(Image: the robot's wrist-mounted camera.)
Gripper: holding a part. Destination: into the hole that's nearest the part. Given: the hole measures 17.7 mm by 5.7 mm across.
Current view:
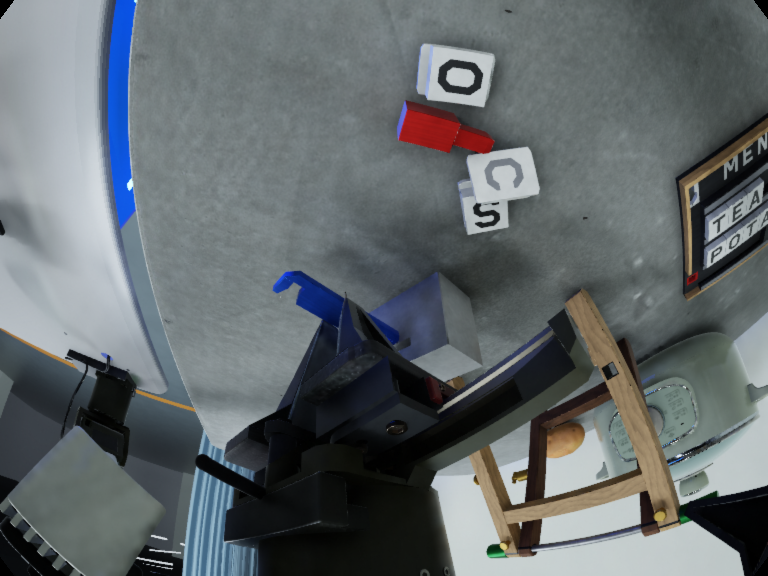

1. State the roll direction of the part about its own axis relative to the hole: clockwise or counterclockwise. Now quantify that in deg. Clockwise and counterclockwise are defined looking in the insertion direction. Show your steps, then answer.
Across its leading end, its midline runs from (384, 348) to (400, 337)
Matched to the hole, that would run from (384, 346) to (400, 338)
So it's rolled about 12° counterclockwise
Answer: 12° counterclockwise
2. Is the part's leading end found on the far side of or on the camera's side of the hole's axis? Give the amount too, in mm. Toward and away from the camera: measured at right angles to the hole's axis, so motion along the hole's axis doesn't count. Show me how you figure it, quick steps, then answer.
Leading end at (392, 342), hole at (399, 346)
Gap along the axis ≈ 2.6 mm
Pushed straight in, it lands at (395, 344)
Its miss has a component of 4.2 px away from the camera
Scale that way ≈ 1.09 px/mm
Offset = 4.2 / 1.09 = 3.9 mm
Answer: 3.9 mm to the far side
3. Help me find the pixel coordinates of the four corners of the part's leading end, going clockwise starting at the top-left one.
(384, 346), (399, 334), (401, 339), (385, 351)
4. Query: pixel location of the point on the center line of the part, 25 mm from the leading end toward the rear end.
(361, 325)
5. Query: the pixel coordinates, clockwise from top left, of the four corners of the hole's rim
(388, 347), (410, 336), (410, 345), (388, 356)
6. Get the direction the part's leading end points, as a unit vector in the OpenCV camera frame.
[0.69, 0.48, 0.54]
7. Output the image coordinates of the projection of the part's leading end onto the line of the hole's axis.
(396, 345)
